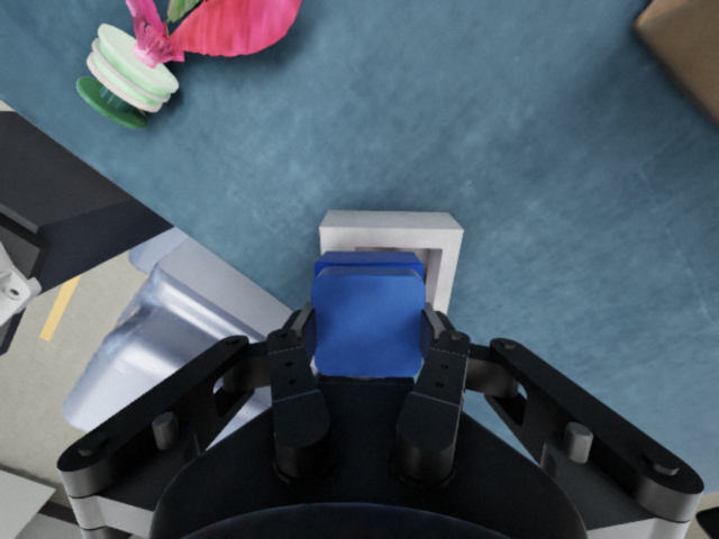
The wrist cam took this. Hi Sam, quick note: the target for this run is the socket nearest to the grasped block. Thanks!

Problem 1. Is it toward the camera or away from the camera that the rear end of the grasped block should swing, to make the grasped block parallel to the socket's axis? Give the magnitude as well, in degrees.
away, 14 degrees

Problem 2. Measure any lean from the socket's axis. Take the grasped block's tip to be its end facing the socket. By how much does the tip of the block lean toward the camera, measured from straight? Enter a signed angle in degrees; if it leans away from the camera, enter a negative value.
-14°

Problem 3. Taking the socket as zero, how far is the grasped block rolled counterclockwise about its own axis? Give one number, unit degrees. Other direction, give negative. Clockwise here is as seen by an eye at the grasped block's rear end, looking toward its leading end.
1

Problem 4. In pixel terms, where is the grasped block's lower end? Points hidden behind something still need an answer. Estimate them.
(369, 293)

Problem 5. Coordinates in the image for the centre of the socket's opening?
(394, 286)

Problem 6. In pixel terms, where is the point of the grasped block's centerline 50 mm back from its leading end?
(367, 322)

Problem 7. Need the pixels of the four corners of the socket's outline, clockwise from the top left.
(352, 246), (443, 248), (430, 320), (352, 318)

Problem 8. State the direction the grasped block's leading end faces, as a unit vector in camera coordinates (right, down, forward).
[0.05, -0.24, 0.97]

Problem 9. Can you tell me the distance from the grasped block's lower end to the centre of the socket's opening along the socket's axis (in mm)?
11.6 mm

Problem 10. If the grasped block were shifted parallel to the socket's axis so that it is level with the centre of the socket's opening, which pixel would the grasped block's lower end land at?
(369, 285)

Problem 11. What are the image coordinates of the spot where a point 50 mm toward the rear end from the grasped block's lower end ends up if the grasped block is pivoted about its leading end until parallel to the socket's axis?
(368, 340)
